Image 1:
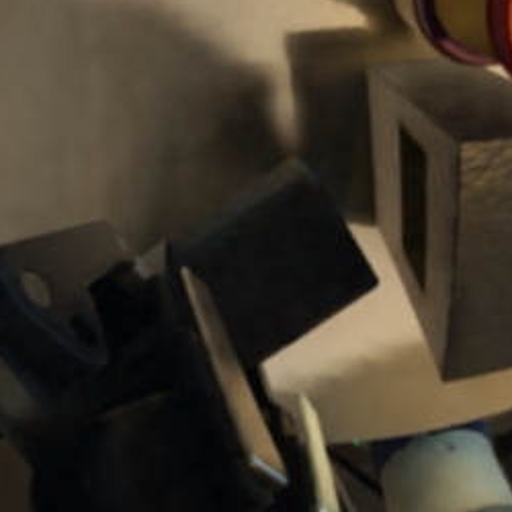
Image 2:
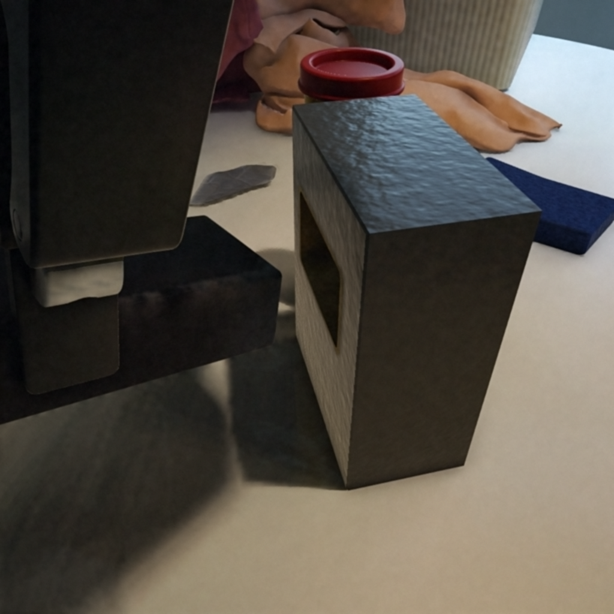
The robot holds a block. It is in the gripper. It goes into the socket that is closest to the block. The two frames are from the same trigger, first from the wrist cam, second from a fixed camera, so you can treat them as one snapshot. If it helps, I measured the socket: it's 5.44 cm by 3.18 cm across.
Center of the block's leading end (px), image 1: (339, 218)
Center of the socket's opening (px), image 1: (413, 207)
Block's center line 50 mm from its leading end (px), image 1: (222, 296)
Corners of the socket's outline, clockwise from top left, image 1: (398, 122), (426, 153), (424, 294), (402, 248)
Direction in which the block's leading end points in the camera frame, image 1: [0.83, -0.55, -0.05]
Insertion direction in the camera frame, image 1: [0.99, -0.15, -0.03]
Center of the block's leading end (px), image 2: (240, 276)
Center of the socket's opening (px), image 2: (317, 265)
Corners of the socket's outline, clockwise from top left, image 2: (299, 188), (340, 274), (336, 351), (300, 259)
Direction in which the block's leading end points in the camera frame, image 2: [0.80, -0.20, 0.57]
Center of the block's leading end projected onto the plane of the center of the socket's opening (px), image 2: (317, 265)
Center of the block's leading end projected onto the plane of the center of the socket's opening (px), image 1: (412, 207)

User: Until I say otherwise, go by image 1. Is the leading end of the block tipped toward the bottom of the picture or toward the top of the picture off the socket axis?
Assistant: Up

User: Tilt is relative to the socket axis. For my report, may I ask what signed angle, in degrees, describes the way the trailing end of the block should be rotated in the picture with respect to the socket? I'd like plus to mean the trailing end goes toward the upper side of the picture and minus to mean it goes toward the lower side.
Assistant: +25°

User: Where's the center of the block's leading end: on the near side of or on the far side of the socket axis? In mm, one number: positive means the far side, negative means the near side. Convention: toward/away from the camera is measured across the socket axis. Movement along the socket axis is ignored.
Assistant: 0

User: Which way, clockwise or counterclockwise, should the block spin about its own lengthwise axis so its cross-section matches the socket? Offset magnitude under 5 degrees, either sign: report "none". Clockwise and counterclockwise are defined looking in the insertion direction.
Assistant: Clockwise

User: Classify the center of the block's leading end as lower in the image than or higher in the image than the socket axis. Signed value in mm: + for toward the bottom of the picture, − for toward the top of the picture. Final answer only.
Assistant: 0
